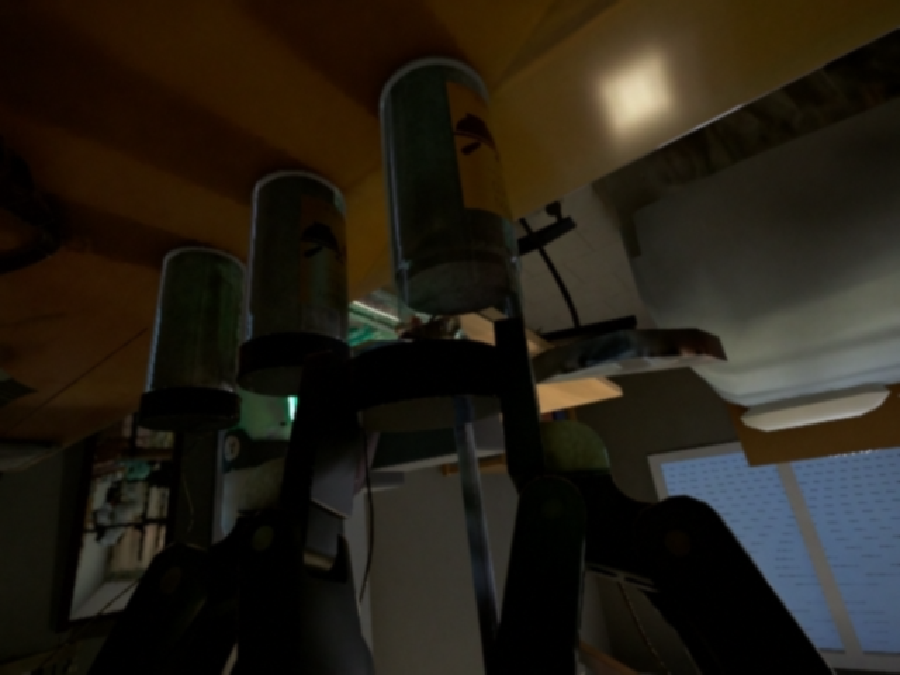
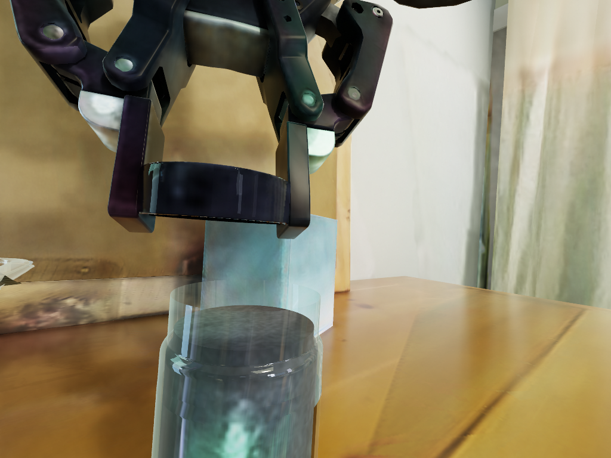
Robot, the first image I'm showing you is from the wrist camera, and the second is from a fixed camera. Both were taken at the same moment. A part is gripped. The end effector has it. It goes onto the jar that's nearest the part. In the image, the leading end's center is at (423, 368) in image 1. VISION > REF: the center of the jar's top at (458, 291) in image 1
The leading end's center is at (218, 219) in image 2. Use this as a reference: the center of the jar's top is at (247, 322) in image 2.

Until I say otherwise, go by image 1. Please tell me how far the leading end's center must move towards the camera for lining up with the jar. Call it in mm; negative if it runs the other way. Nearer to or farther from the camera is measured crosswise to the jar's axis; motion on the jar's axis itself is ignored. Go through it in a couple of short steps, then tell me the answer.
Image 1: leading end at (423, 368), jar at (458, 291)
Image 2: leading end at (218, 219), jar at (247, 322)
Let g be the gap along the axis, d the offset away from image 1's camera, and s the offset to the right in image 1
s ≈ -12.5 mm
In image 1 it looks 19.0 mm out along the axis: 0.89 g + 0.46 d + 0.02 s = 19.0
In image 2 it looks 30.7 mm out along the axis: 0.95 g - 0.3 d - 0.03 s = 30.7
Solving: g = 28.0 mm, d = -12.4 mm
Answer: -12.4
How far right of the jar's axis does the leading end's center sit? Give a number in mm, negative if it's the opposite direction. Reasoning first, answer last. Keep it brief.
Leading end at (423, 368), jar at (458, 291)
Gap along the axis ≈ 28.0 mm
Pushed straight on, it lands at (415, 277)
Its miss has a component of 41.2 px left
Scale that way ≈ 3.28 px/mm
Offset = 41.2 / 3.28 = 12.6 mm
Answer: -12.6
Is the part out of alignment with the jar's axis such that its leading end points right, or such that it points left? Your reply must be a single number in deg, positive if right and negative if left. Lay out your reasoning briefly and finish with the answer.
Leading end at (423, 368)
10 mm back along its center line: (427, 404)
If it were straight, that would be at (427, 404)
The difference has a component of 0.0 px right
At about 3.85 px/mm, that's 0.0 / 3.85 = 0.0 mm
Its rear end leans asin(0.0 / 10) = 0° that way
Answer: 0
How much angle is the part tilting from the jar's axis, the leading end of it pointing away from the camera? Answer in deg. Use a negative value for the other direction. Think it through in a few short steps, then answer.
Leading end at (423, 368)
10 mm back along its center line: (427, 404)
If it were straight, that would be at (427, 404)
The difference has a component of 0.2 px farther from the camera
At about 0.91 px/mm, that's 0.2 / 0.91 = 0.2 mm
Its rear end leans asin(0.2 / 10) = 1° that way, so its leading end points closer to the camera
Answer: -1
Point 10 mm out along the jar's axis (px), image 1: (462, 320)
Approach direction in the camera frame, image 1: [-0.11, -0.92, 0.37]
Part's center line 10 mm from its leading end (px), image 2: (220, 188)
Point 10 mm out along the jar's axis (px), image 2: (250, 285)
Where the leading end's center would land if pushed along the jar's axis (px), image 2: (212, 308)
